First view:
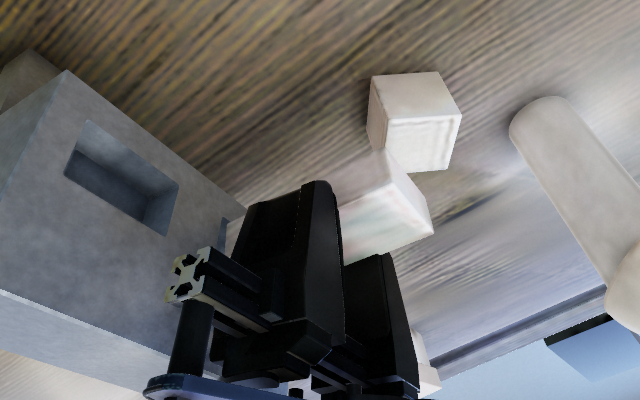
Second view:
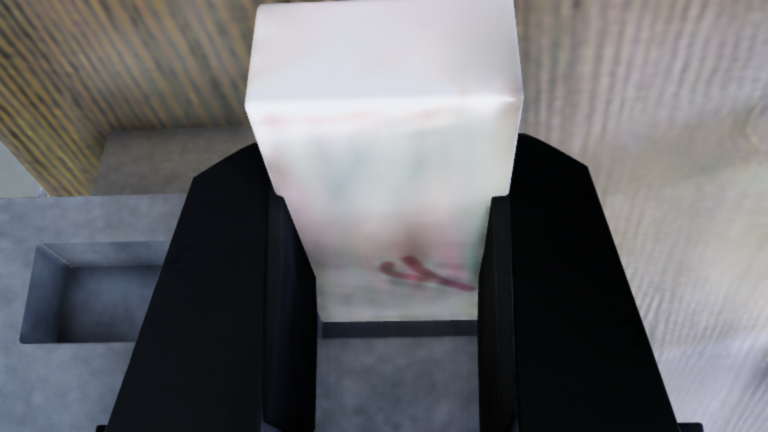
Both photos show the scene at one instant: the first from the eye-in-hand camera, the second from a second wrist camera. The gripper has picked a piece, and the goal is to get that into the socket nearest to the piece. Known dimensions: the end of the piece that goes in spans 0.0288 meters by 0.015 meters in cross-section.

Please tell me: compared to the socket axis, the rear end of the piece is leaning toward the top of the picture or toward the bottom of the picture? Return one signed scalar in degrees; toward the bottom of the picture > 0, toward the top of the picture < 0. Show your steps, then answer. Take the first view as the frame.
Leading end at (253,261)
50 mm back along its center line: (382,203)
If it were straight, that would be at (385,220)
The difference has a component of 17.4 px toward the top of the picture
At about 3.36 px/mm, that's 17.4 / 3.36 = 5.2 mm
Its rear end leans asin(5.2 / 50) = 6° that way, so its leading end points toward the bottom of the picture
=> -6
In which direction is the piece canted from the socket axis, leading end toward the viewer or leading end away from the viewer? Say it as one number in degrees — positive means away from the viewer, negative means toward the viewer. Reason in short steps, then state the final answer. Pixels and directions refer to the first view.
If it were straight, the piece would be seen about 53° from end-on
It's seen about 58° from end-on
Its rear end leans 58 - 53 = 5° away from the viewer, so its leading end points toward the viewer
=> -5
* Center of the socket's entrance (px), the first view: (250,262)
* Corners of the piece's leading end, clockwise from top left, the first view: (225,223), (278,260), (278,296), (223,261)
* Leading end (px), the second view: (404,282)
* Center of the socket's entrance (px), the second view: (405,284)
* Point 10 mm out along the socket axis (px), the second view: (403,266)
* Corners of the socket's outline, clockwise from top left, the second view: (314,236), (495,232), (502,335), (311,338)
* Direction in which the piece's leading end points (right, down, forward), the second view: [0.06, 0.50, 0.86]
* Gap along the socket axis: 1.3 mm
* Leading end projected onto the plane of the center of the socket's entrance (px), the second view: (404,284)
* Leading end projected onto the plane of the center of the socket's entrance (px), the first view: (250,261)
